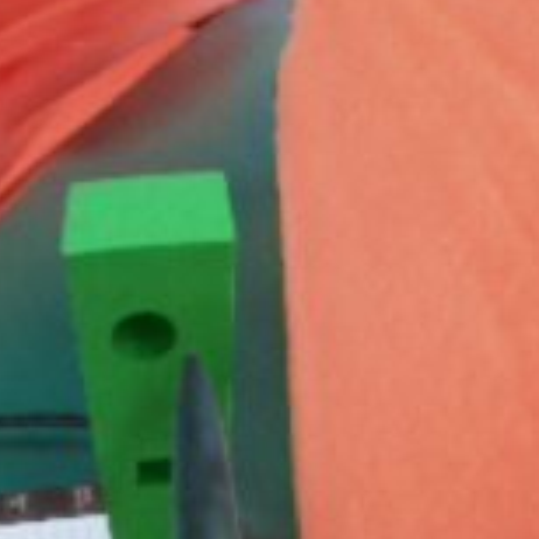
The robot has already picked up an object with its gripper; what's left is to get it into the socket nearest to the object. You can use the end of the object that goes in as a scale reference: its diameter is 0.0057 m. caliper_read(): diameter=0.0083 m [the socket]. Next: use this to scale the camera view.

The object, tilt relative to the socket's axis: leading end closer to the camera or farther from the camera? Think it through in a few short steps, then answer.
If it were straight, the object would be seen about 38° from end-on
It's seen about 41° from end-on
Its rear end leans 41 - 38 = 3° farther from the camera, so its leading end points closer to the camera
=> closer
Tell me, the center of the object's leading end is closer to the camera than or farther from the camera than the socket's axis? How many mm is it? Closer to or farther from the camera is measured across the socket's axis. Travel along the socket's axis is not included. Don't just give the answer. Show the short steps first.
Leading end at (191, 356), socket at (144, 336)
Gap along the axis ≈ 6.4 mm
Pushed straight in, it lands at (188, 328)
Its miss has a component of 4.6 px closer to the camera
Scale that way ≈ 5.87 px/mm
Offset = 4.6 / 5.87 = 0.8 mm
=> closer, 0.8 mm
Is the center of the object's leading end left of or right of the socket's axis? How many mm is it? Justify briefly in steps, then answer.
Leading end at (191, 356), socket at (144, 336)
Gap along the axis ≈ 6.4 mm
Pushed straight in, it lands at (188, 328)
Its miss has a component of 45.0 px right
Scale that way ≈ 8.2 px/mm
Offset = 45.0 / 8.2 = 5.5 mm
=> right, 5.5 mm
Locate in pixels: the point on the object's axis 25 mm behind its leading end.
(203, 506)
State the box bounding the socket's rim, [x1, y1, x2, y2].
[110, 312, 177, 360]
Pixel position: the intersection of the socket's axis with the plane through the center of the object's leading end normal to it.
(144, 365)
